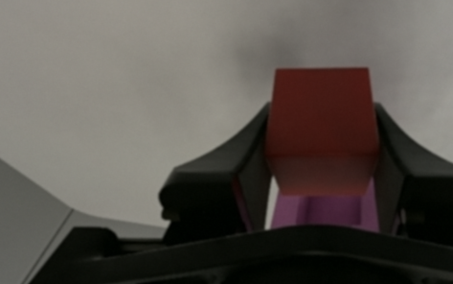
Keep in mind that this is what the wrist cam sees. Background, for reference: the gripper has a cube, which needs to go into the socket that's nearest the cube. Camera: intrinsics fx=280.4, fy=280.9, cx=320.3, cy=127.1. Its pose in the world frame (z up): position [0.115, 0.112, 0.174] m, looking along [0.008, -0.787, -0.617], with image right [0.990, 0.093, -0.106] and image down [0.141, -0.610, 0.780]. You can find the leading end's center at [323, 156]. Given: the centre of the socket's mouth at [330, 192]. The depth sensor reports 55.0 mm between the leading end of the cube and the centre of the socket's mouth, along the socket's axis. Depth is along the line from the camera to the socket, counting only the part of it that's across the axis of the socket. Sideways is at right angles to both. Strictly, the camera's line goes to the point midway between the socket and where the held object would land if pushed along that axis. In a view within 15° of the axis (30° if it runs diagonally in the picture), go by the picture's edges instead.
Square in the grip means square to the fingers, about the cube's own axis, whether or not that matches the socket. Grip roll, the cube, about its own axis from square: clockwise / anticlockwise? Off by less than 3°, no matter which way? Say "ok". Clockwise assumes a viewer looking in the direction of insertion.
ok

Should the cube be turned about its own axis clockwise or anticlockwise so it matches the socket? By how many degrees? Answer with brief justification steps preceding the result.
Across its leading end, its midline runs from [284, 156] to [363, 156]
Matched to the socket, that would run from [284, 153] to [363, 159]
So it's rolled about 5° anticlockwise
So: Clockwise, 5°

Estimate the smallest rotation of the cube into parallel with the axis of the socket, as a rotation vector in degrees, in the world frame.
[-5, -2, 14]

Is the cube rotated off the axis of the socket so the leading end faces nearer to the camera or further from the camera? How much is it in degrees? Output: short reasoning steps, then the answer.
Leading end at [323, 156]
30 mm back along its center line: [322, 128]
If it were straight, that would be at [308, 123]
The difference has a component of 8.5 px nearer to the camera
At about 1.48 px/mm, that's 8.5 / 1.48 = 5.7 mm
Its tail end leans asin(5.7 / 30) = 11° that way, so its leading end points further from the camera
So: Further, 11°

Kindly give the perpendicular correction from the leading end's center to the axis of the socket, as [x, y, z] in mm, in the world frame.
[-8.6, -3.1, -4.6]

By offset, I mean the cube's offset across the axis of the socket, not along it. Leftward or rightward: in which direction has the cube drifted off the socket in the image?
Rightward

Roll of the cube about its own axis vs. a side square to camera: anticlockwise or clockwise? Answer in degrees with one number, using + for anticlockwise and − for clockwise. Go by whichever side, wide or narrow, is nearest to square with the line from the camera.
-1

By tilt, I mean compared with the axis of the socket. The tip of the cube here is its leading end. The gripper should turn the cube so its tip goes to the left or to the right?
So the tip goes to the right.

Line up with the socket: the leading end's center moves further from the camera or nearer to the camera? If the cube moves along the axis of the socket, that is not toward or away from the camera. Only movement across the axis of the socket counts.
Further

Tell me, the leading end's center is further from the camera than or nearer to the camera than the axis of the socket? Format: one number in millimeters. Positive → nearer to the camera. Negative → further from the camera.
8.3

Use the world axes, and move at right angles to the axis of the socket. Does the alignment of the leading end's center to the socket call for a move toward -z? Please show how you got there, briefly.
Move to the right ≈ -6.0 mm, along [0.83, 0.30, -0.46]
Move further from the camera ≈ 8.3 mm, along [-0.43, -0.16, -0.89]
z: -6.0 × -0.46 + 8.3 × -0.89 = -4.6 mm
So: Yes

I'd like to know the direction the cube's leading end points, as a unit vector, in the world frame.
[0.10, -0.99, -0.09]

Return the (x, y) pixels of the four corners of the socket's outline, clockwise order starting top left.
[305, 164], [362, 162], [360, 225], [295, 224]

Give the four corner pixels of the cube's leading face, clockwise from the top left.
[286, 122], [359, 121], [366, 196], [280, 196]

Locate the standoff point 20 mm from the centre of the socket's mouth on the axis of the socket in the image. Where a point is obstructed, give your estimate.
[323, 179]

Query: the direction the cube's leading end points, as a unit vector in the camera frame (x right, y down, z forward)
[0.02, 0.55, 0.84]

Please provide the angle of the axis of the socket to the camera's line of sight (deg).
30°

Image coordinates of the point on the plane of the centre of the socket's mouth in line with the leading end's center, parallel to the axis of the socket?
[341, 197]

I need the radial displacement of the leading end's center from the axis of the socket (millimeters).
10.3 mm
